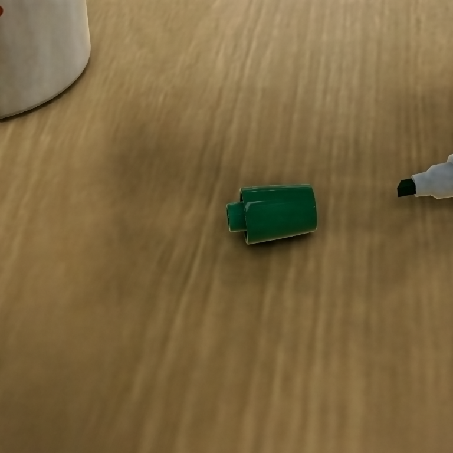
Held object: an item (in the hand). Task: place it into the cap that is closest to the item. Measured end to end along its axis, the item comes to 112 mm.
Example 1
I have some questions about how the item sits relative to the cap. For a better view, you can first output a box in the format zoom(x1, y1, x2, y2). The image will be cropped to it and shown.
zoom(223, 100, 453, 330)
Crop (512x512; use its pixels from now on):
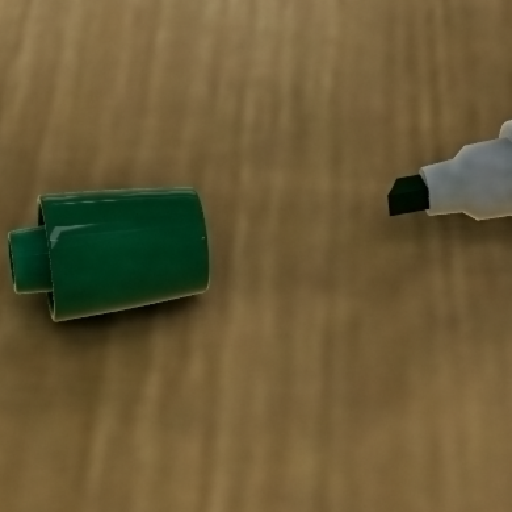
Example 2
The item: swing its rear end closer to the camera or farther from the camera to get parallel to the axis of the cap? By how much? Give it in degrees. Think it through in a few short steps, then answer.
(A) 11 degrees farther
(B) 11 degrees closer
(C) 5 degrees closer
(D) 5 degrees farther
Leading end at (386, 201)
10 mm back along its center line: (453, 189)
If it were straight, that would be at (452, 193)
The difference has a component of 1.4 px closer to the camera
At about 1.77 px/mm, that's 1.4 / 1.77 = 0.8 mm
Its rear end leans asin(0.8 / 10) = 5° that way, so its leading end points farther from the camera
Answer: D
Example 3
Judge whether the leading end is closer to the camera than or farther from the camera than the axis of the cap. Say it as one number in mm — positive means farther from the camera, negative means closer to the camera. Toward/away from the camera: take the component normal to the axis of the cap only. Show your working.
Leading end at (386, 201), cap at (200, 239)
Gap along the axis ≈ 27.9 mm
Pushed straight in, it lands at (199, 224)
Its miss has a component of 1.5 px closer to the camera
Scale that way ≈ 0.97 px/mm
Offset = 1.5 / 0.97 = 1.5 mm
Answer: -1.5
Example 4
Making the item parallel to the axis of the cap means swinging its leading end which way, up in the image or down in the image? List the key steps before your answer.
Leading end at (386, 201)
10 mm back along its center line: (453, 189)
If it were straight, that would be at (452, 193)
The difference has a component of 3.8 px up in the image
At about 6.78 px/mm, that's 3.8 / 6.78 = 0.6 mm
Its rear end leans asin(0.6 / 10) = 3° that way, so its leading end points down in the image
Answer: Up
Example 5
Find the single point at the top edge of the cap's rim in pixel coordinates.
(194, 193)
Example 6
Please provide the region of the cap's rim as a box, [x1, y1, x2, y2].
[191, 193, 208, 284]
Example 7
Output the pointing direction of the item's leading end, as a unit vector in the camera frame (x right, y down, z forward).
[-0.98, 0.18, 0.03]
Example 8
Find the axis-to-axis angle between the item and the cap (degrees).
6
